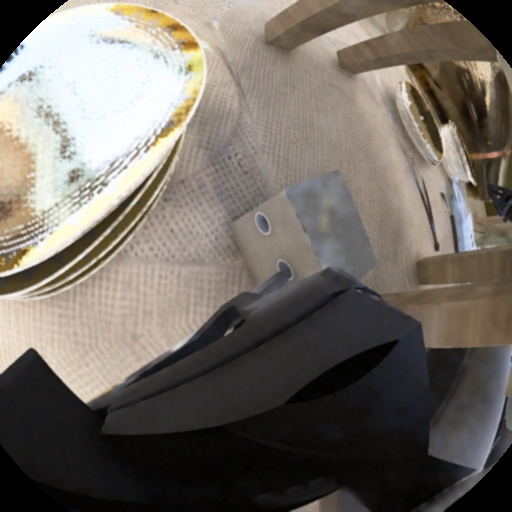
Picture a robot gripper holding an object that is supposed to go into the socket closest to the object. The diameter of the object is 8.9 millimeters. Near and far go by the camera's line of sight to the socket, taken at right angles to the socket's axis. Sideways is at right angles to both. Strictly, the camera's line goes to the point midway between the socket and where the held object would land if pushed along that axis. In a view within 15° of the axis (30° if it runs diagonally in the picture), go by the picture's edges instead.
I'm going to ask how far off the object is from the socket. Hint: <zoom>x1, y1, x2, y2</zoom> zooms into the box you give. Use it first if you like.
<zoom>240, 230, 340, 330</zoom>
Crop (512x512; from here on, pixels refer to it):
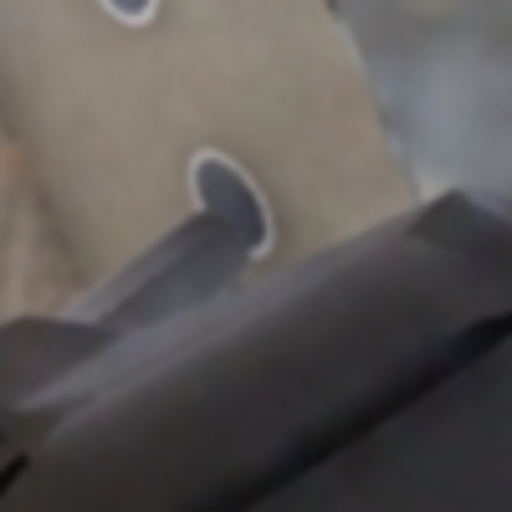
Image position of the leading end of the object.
(225, 238)
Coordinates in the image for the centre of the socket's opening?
(230, 204)
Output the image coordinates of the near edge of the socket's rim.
(251, 189)
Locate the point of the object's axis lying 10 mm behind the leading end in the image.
(166, 285)
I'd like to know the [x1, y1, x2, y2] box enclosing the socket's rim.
[195, 159, 266, 249]
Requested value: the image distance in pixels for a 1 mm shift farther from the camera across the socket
4.3
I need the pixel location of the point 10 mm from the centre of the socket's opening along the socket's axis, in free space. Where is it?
(162, 248)
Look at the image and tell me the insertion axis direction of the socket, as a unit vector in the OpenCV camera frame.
[0.79, -0.45, 0.42]
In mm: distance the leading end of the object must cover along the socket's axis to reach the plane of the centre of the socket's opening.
3.0 mm
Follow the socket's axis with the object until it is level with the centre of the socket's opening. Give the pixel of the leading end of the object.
(245, 225)
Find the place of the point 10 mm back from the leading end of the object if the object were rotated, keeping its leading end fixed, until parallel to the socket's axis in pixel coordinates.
(157, 284)
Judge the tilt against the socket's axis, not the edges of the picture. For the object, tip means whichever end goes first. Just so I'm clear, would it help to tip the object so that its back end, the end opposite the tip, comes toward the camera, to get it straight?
No
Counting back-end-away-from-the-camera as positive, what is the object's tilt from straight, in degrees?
-9 degrees
